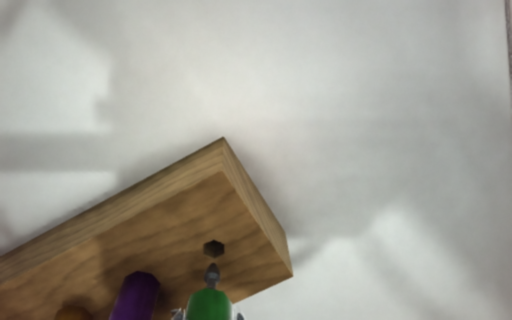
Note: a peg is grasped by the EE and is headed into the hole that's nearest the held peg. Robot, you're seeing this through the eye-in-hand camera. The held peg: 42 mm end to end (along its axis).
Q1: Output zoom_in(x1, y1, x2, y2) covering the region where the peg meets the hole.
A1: zoom_in(140, 200, 260, 320)
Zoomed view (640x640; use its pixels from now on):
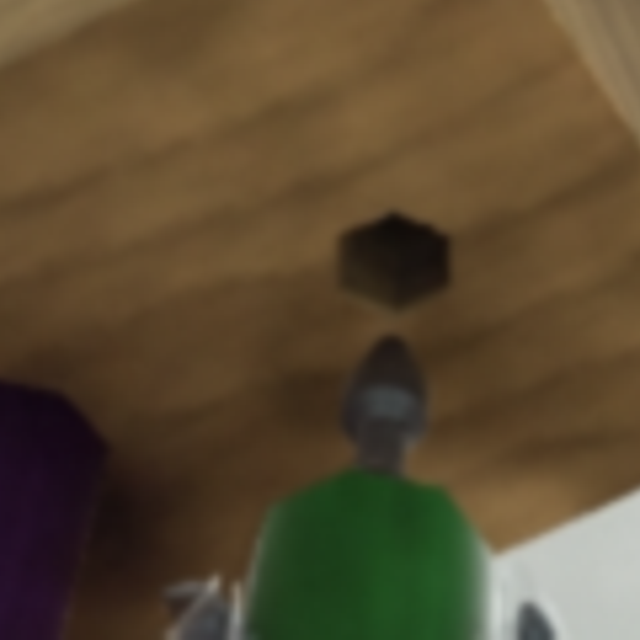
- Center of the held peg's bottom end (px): (391, 344)
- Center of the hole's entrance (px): (394, 264)
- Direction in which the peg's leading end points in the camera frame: [-0.03, -0.43, 0.90]
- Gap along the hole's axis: 4 mm
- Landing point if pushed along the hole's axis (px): (394, 297)

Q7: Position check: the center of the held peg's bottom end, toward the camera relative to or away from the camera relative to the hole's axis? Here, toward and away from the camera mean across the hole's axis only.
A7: Away

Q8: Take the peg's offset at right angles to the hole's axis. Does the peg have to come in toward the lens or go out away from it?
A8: in
